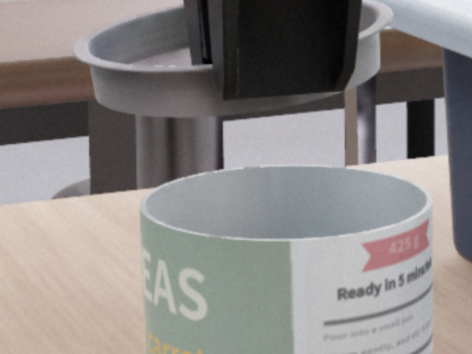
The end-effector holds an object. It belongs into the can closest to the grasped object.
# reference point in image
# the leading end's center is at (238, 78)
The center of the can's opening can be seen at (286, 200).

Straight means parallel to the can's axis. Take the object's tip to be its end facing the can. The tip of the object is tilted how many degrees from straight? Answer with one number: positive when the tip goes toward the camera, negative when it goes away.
-2°
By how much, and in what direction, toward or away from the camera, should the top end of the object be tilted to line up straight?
2° away from the camera
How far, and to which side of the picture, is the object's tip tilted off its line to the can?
5° to the right
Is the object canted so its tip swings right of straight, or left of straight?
Right
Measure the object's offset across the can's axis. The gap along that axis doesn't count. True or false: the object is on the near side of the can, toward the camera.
True
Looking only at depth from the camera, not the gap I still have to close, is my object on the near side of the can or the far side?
It's on the near side.
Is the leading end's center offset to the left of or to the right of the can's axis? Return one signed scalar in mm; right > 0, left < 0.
-9.4
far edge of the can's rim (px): (283, 165)
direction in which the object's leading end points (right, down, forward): [0.10, 0.96, 0.25]
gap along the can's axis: 28.8 mm
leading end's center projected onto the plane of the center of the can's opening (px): (242, 212)
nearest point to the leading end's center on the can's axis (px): (283, 68)
